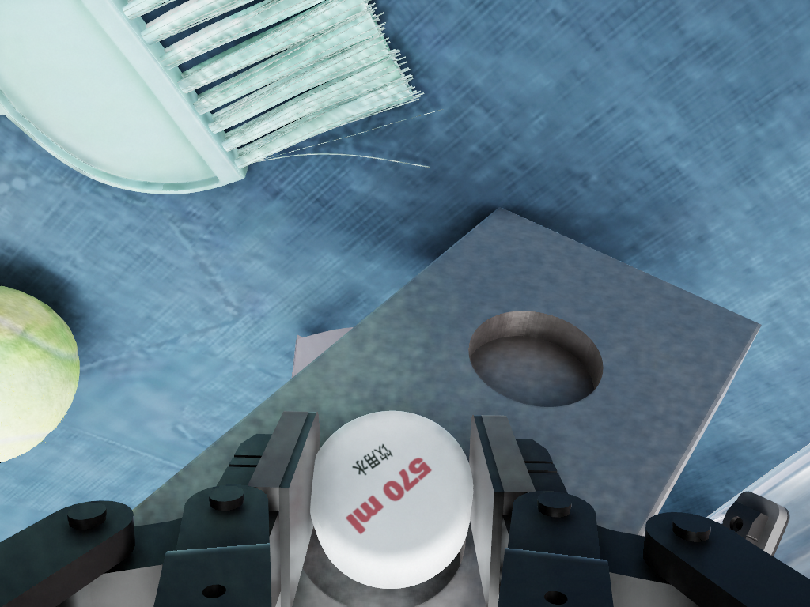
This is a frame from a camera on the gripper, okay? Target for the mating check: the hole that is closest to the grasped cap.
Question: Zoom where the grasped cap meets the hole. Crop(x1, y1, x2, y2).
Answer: crop(240, 257, 590, 607)
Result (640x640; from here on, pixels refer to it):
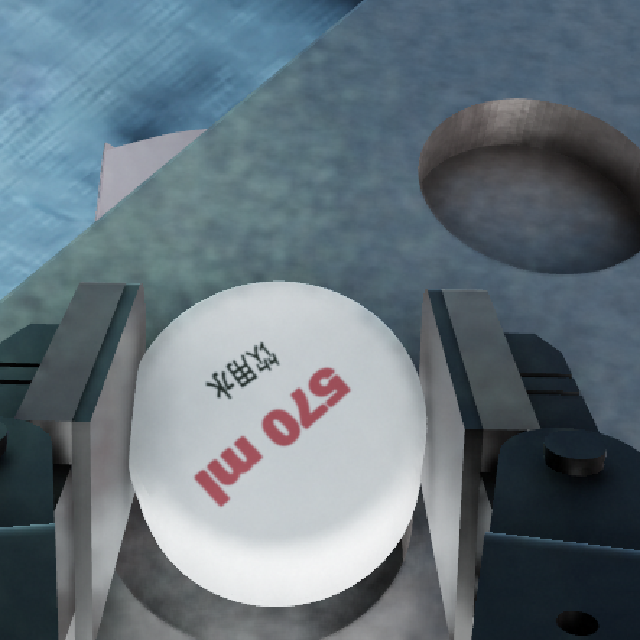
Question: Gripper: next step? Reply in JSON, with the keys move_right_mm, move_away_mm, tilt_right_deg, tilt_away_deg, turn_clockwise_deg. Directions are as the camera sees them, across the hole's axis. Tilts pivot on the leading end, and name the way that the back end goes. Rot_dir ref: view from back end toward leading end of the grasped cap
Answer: {"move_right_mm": -2.2, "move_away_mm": -1.0, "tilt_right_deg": 5, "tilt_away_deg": 13, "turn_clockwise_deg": 0}
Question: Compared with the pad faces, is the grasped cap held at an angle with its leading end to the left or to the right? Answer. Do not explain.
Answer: Right
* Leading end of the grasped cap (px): (279, 468)
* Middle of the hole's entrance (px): (257, 501)
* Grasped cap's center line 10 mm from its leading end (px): (275, 436)
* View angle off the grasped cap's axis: 20°
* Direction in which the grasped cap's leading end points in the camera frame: [0.03, 0.58, 0.81]
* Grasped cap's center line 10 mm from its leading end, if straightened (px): (284, 418)
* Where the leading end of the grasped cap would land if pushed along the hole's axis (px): (276, 495)
